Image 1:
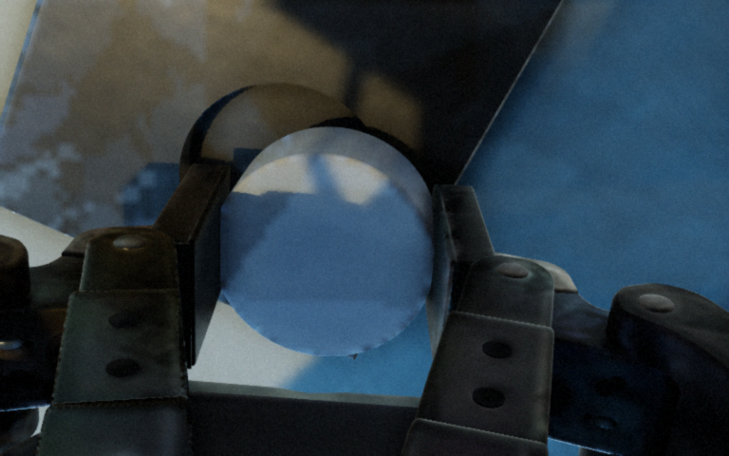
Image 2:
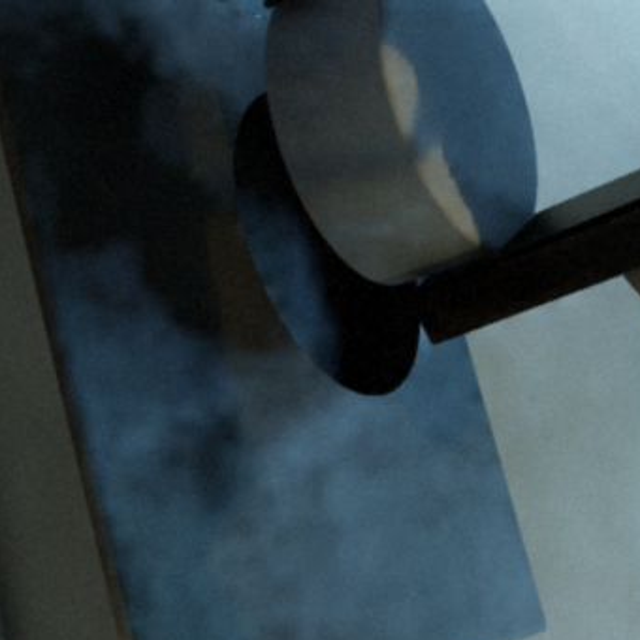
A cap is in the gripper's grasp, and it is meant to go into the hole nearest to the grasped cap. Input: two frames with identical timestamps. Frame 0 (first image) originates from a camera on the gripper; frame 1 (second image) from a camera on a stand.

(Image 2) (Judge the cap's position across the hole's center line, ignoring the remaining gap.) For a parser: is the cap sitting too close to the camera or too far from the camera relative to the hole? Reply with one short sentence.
It is too far from the camera.

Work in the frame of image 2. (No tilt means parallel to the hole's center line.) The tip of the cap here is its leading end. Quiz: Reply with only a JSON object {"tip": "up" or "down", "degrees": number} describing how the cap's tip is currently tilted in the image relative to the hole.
{"tip": "up", "degrees": 4}

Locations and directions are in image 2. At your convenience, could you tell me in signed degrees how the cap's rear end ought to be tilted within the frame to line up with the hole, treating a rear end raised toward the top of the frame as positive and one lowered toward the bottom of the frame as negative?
+4°

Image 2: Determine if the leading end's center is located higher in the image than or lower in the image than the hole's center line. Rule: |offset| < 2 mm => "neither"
higher

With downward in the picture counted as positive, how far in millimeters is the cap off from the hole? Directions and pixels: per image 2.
-11.3 mm

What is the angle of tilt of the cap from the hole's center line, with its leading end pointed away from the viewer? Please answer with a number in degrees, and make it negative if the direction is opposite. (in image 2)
1
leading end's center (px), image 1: (333, 226)
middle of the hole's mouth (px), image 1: (282, 183)
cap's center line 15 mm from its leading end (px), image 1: (322, 259)
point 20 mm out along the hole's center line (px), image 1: (267, 227)
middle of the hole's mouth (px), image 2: (333, 241)
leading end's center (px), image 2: (356, 133)
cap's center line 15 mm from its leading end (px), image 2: (460, 95)
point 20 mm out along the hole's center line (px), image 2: (470, 185)
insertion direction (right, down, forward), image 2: [-0.83, 0.31, 0.47]
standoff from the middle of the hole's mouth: 6.8 mm
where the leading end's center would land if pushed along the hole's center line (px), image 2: (312, 152)
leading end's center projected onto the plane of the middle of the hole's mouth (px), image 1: (335, 211)

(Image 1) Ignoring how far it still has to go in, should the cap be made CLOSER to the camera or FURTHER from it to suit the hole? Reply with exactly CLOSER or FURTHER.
CLOSER

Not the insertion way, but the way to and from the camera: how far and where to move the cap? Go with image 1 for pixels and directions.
3.0 mm closer to the camera
